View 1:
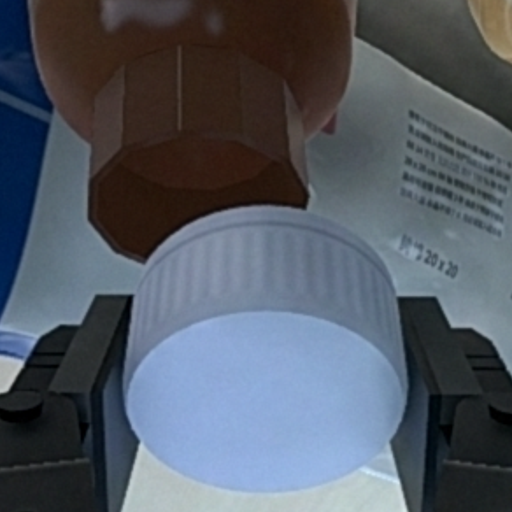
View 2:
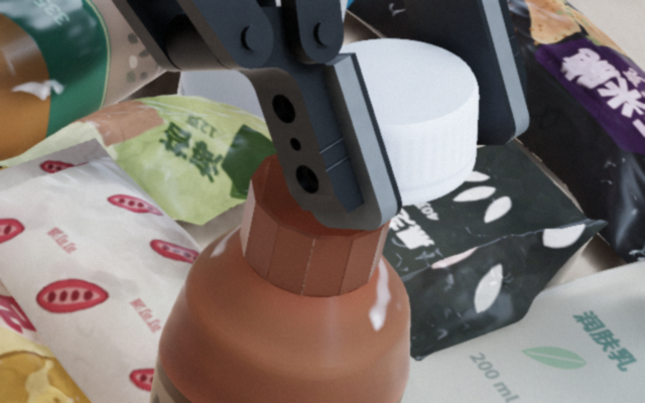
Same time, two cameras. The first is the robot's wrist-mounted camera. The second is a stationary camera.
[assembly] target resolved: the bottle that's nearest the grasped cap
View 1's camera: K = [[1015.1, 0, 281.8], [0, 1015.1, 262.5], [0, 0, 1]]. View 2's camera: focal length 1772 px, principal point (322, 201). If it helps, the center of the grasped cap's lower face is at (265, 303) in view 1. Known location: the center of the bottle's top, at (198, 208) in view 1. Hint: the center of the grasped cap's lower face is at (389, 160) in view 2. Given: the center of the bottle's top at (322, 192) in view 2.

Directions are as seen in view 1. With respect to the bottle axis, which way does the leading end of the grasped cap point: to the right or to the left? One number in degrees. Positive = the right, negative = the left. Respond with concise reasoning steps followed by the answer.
Leading end at (265, 303)
20 mm back along its center line: (265, 405)
If it were straight, that would be at (273, 422)
The difference has a component of 7.8 px to the left
At about 7.37 px/mm, that's 7.8 / 7.37 = 1.1 mm
Its back end leans asin(1.1 / 20) = 3° that way, so its leading end points to the right
Answer: 3
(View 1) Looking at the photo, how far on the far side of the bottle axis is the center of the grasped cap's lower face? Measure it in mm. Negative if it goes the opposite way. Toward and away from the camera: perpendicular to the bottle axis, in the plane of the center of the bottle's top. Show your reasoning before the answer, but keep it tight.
View 1: leading end at (265, 303), bottle at (198, 208)
View 2: leading end at (389, 160), bottle at (322, 192)
Let g be the gap along the axis, d the offset away from view 1's camera, and s the offset to the right in view 1
s ≈ 9.4 mm
In view 1 it looks 14.2 mm out along the axis: 0.76 g + 0.65 d - 0.03 s = 14.2
In view 2 it looks 10.5 mm out along the axis: 0.78 g - 0.35 d + 0.52 s = 10.5
Solving: g = 11.3 mm, d = 9.1 mm
Answer: 9.1
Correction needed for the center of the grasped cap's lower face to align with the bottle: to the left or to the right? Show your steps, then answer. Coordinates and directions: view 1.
Leading end at (265, 303), bottle at (198, 208)
Gap along the axis ≈ 11.3 mm
Pushed straight on, it lands at (261, 244)
Its miss has a component of 62.1 px to the right
Scale that way ≈ 6.59 px/mm
Offset = 62.1 / 6.59 = 9.4 mm
Answer: left
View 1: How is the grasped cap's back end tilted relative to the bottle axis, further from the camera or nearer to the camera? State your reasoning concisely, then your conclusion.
If it were straight, the grasped cap would be seen about 55° from end-on
It's seen about 43° from end-on
Its back end leans 55 - 43 = 12° nearer to the camera, so its leading end points further from the camera
Answer: nearer
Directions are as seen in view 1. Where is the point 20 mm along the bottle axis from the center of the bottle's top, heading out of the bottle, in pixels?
(200, 319)
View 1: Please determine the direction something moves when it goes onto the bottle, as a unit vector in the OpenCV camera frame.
[-0.06, -0.79, 0.61]
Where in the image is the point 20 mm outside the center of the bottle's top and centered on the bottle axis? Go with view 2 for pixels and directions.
(339, 123)
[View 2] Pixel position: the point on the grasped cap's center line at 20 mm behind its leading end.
(390, 83)
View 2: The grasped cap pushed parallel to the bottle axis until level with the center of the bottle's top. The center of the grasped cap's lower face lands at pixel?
(379, 197)
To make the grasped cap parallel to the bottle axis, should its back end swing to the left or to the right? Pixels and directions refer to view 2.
right
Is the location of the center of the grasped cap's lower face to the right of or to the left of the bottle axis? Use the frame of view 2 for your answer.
right
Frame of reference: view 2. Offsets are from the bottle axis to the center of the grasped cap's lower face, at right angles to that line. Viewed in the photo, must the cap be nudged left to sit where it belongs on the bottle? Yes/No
Yes
